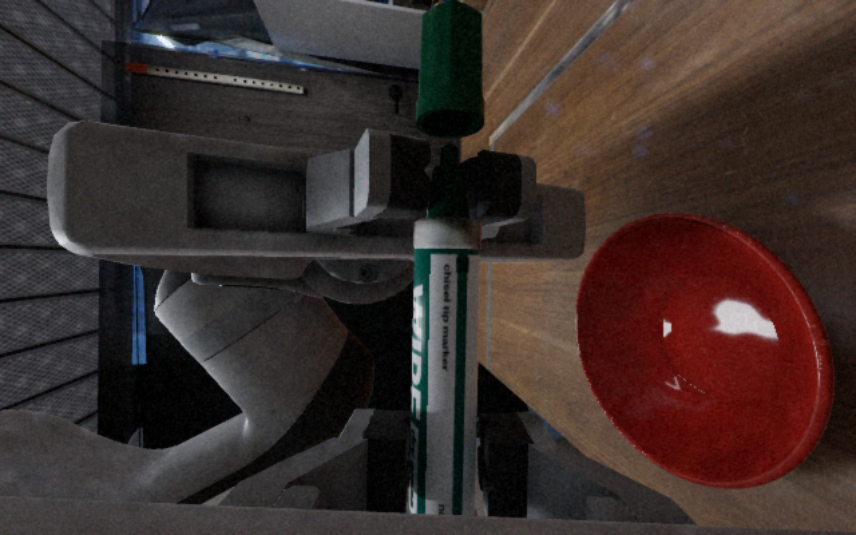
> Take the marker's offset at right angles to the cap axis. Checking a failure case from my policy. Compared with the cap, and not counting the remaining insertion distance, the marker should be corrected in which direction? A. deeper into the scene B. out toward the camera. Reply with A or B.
A
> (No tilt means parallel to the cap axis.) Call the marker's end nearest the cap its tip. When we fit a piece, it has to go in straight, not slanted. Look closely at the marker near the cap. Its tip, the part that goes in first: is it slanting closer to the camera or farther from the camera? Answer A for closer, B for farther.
A
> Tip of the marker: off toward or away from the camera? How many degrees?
Toward, 2°
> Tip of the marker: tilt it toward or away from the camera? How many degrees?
Away, 2°
